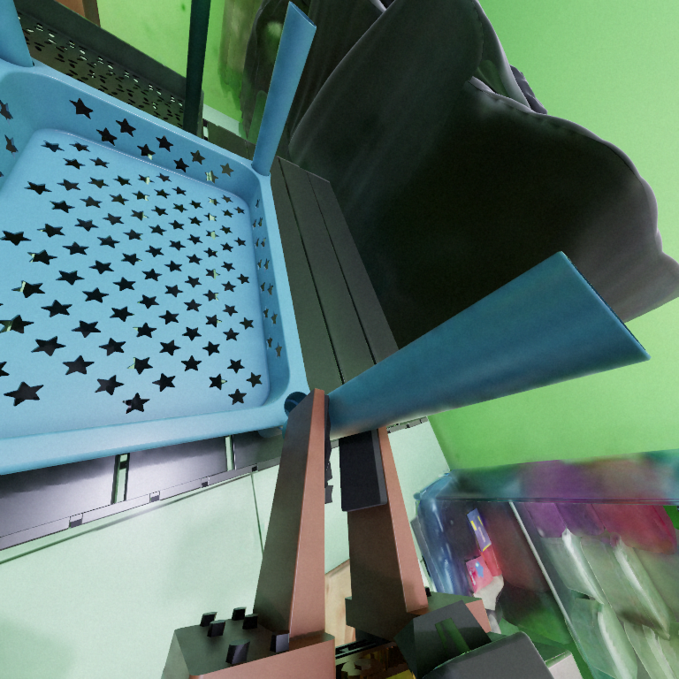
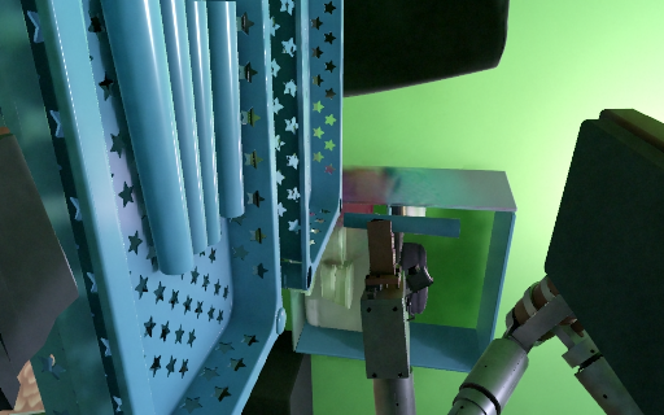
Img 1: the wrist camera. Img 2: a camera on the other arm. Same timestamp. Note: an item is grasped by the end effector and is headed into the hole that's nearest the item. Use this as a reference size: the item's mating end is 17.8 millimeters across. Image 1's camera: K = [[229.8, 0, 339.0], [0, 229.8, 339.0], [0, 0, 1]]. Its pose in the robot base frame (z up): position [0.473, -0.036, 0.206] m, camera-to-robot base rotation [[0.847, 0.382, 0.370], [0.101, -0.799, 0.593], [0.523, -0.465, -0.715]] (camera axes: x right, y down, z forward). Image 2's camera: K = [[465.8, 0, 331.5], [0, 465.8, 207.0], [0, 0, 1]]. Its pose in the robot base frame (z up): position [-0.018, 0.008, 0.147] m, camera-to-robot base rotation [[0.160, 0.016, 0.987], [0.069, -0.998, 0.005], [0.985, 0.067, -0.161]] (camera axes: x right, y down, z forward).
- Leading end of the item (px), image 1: (295, 432)
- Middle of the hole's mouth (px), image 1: (299, 406)
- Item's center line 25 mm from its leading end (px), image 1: (315, 423)
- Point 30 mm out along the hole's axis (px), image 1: (321, 392)
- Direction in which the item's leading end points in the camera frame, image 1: [-0.53, 0.46, 0.71]
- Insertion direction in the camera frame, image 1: [-0.52, 0.46, 0.71]
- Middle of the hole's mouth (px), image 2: (340, 205)
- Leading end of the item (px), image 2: (343, 219)
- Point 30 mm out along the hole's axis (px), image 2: (366, 207)
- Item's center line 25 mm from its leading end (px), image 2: (364, 221)
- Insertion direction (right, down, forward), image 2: [-0.98, -0.07, 0.16]
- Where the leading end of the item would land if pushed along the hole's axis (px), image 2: (339, 219)
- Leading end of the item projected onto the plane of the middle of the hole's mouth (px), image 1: (292, 433)
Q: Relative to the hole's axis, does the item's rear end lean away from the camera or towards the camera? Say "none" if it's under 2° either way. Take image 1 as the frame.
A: none
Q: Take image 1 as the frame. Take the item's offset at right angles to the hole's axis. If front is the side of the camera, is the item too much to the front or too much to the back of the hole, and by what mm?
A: Too much to the front, 11 mm.
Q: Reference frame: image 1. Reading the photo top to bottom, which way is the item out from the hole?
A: Toward the bottom
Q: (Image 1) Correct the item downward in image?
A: No
